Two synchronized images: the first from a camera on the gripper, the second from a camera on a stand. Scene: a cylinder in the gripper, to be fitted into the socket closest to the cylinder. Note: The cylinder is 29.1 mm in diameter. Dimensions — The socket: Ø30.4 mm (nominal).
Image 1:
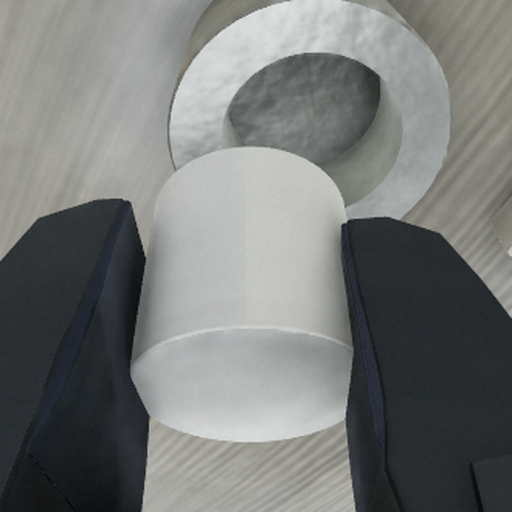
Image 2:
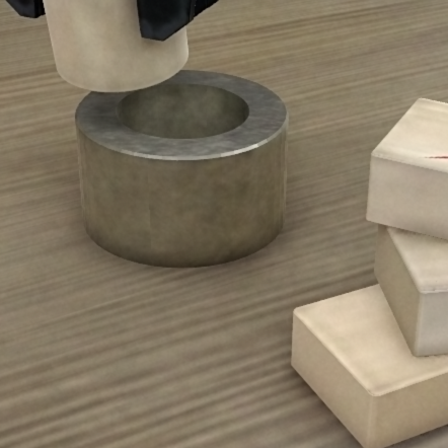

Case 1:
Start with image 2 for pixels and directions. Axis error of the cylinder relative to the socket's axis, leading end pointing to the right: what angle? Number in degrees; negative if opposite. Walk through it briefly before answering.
Leading end at (122, 58)
10 mm back along its center line: (116, 18)
If it were straight, that would be at (120, 15)
The difference has a component of 4.2 px to the left
At about 4.7 px/mm, that's 4.2 / 4.7 = 0.9 mm
Its back end leans asin(0.9 / 10) = 5° that way, so its leading end points to the right
Final answer: 5

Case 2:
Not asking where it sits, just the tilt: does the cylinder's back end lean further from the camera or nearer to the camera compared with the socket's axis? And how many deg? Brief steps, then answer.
If it were straight, the cylinder would be seen about 68° from end-on
It's seen about 61° from end-on
Its back end leans 68 - 61 = 7° nearer to the camera, so its leading end points further from the camera
Final answer: Nearer, 7°

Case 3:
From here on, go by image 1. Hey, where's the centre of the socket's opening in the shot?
(313, 139)

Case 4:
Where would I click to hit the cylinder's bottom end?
(249, 221)

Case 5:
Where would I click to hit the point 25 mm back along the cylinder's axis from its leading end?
(250, 362)

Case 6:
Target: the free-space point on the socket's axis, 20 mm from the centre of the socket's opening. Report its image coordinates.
(328, 208)

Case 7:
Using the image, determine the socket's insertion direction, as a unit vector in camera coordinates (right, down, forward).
[0.02, -0.45, 0.89]

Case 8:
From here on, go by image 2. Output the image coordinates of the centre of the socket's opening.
(183, 109)

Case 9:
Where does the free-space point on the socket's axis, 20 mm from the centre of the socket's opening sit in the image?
(181, 26)

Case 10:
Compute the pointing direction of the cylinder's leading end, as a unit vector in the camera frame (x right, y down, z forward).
[0.02, 0.78, 0.63]

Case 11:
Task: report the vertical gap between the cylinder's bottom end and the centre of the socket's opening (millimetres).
12.4 mm

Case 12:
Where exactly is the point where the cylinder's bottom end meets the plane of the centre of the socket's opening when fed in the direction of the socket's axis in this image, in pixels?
(125, 110)

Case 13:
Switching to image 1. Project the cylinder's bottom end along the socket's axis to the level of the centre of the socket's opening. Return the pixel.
(249, 178)
